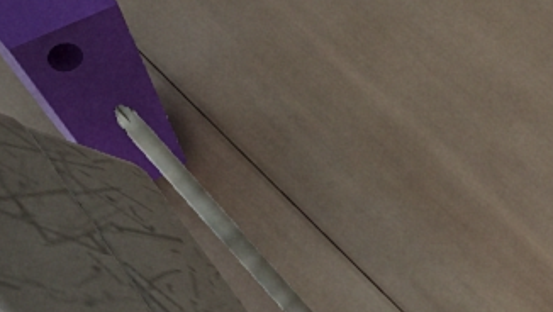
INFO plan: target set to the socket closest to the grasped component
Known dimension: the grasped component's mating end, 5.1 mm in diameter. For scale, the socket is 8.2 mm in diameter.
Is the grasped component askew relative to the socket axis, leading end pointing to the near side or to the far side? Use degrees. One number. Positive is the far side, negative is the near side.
-1
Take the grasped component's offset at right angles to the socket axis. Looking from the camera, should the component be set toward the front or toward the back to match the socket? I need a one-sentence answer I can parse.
It should be set toward the front.
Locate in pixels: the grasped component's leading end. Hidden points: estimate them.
[117, 107]
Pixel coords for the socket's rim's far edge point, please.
[75, 68]
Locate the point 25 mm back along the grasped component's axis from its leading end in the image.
[182, 180]
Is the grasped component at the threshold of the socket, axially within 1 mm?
No
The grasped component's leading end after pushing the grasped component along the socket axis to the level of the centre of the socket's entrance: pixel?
[76, 59]
